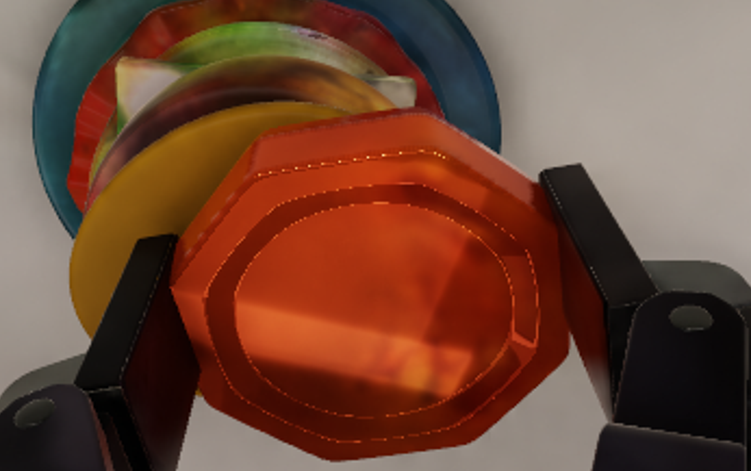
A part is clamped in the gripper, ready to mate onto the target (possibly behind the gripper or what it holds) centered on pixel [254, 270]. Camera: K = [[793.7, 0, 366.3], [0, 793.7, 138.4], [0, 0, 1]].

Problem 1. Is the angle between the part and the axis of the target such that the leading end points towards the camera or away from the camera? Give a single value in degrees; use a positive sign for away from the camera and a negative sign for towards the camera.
0

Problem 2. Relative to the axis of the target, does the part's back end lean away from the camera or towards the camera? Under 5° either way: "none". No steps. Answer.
none

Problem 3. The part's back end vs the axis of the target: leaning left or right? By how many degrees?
0°

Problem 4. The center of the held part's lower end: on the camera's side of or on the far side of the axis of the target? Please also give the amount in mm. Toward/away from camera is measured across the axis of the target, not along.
Camera's side, 2 mm

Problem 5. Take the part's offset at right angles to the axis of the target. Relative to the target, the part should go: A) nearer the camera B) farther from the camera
B
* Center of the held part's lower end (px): (371, 266)
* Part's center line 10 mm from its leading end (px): (373, 304)
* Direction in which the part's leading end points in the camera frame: [-0.03, -0.48, 0.88]

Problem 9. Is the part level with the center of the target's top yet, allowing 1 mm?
Yes
